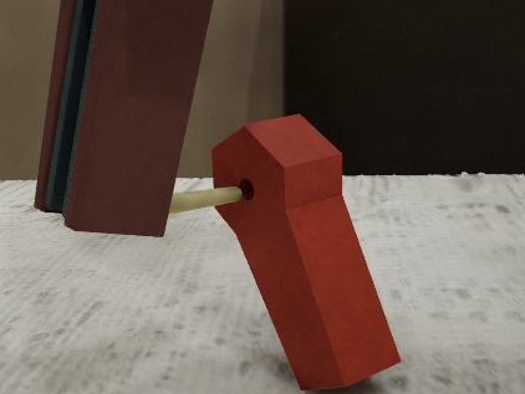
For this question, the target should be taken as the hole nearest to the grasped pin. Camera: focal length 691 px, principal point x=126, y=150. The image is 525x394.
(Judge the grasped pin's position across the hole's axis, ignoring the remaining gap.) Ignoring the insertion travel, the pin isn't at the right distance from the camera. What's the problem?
It's too far from the camera.
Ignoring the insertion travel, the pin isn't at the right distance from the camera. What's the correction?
Bring it closer to the camera.
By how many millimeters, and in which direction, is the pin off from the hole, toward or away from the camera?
2 mm away from the camera
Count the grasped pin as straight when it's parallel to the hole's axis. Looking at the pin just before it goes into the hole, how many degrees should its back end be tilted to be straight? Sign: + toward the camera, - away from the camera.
+5°
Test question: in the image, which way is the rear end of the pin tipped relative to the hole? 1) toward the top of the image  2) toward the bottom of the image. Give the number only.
1
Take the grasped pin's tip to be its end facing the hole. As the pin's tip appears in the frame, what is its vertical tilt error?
Tip tilted down
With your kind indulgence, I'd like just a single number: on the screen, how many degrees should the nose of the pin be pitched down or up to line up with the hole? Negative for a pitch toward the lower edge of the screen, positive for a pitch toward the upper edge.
+5°
